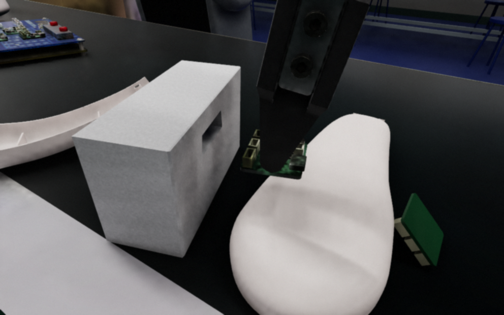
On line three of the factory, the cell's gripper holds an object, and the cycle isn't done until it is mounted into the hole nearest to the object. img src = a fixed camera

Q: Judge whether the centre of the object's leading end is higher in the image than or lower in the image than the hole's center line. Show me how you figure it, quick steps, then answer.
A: Leading end at [247, 148], hole at [212, 131]
Gap along the axis ≈ 20.9 mm
Pushed straight in, it lands at [197, 140]
Its miss has a component of 11.2 px toward the bottom of the picture
Scale that way ≈ 2.28 px/mm
Offset = 11.2 / 2.28 = 4.9 mm
Answer: lower
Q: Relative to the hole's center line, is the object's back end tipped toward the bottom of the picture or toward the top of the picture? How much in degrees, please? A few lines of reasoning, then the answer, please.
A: Leading end at [247, 148]
20 mm back along its center line: [297, 154]
If it were straight, that would be at [297, 155]
The difference has a component of 1.1 px toward the top of the picture
At about 2.58 px/mm, that's 1.1 / 2.58 = 0.4 mm
Its back end leans asin(0.4 / 20) = 1° that way, so its leading end points toward the bottom of the picture
Answer: 1° up
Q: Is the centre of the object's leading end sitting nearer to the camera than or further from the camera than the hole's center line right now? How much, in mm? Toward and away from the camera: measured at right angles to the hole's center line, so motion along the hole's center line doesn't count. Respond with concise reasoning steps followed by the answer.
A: Leading end at [247, 148], hole at [212, 131]
Gap along the axis ≈ 20.9 mm
Pushed straight in, it lands at [197, 140]
Its miss has a component of 13.1 px nearer to the camera
Scale that way ≈ 0.74 px/mm
Offset = 13.1 / 0.74 = 17.7 mm
Answer: 17.7 mm nearer
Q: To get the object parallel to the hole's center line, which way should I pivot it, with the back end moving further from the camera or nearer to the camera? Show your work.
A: If it were straight, the object would be seen about 79° from end-on
It's seen about 77° from end-on
Its back end leans 79 - 77 = 2° nearer to the camera, so its leading end points further from the camera
Answer: further
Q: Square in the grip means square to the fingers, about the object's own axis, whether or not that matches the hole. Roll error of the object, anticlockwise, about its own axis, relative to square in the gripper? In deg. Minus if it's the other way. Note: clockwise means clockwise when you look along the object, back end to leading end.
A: +1
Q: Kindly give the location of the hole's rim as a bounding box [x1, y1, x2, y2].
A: [202, 111, 222, 155]
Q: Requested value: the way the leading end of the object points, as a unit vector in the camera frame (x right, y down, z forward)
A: [-0.97, -0.13, 0.20]
